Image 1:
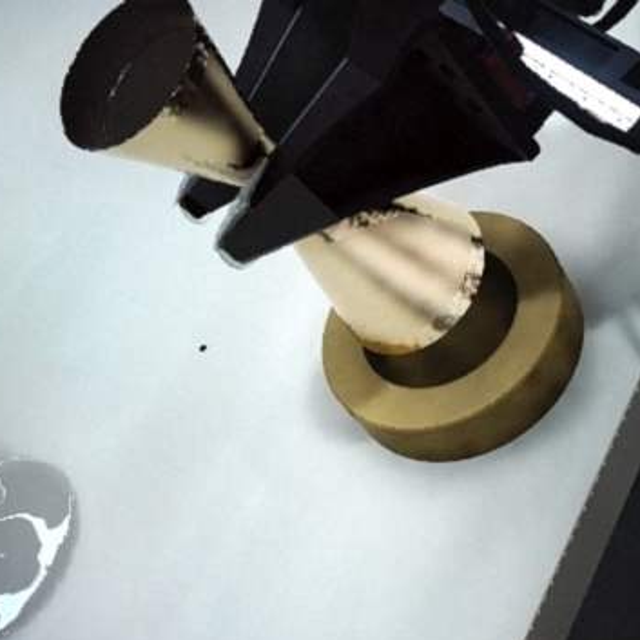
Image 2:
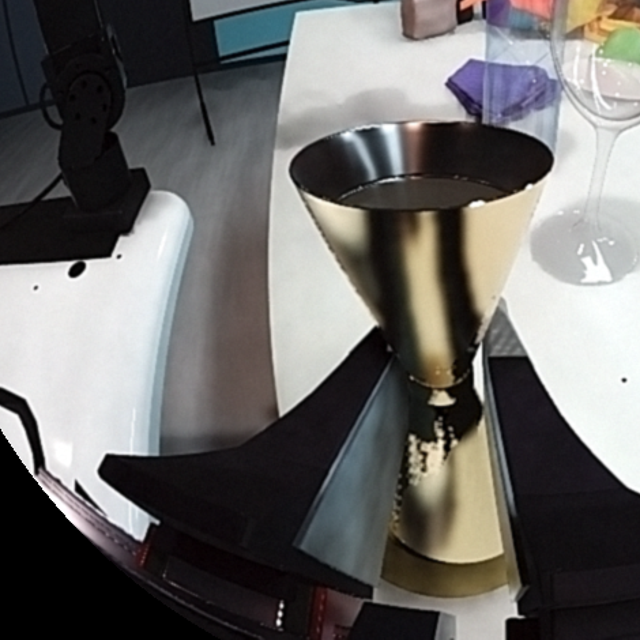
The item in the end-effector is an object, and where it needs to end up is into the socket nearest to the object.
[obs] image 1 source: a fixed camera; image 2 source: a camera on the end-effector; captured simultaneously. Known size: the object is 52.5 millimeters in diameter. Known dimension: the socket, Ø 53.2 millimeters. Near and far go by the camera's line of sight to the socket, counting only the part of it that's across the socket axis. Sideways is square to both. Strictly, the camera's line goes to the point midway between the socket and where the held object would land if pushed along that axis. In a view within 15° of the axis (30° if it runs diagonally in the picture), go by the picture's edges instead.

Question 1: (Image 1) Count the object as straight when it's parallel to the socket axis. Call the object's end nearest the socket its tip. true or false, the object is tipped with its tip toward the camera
false
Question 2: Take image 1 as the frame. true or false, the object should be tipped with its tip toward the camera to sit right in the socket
true
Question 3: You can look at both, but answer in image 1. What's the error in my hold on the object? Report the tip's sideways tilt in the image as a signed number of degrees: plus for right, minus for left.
12.0°
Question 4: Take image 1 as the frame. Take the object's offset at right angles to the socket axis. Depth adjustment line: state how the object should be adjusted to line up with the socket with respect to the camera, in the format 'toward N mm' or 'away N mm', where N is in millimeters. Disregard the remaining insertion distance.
toward 6.4 mm
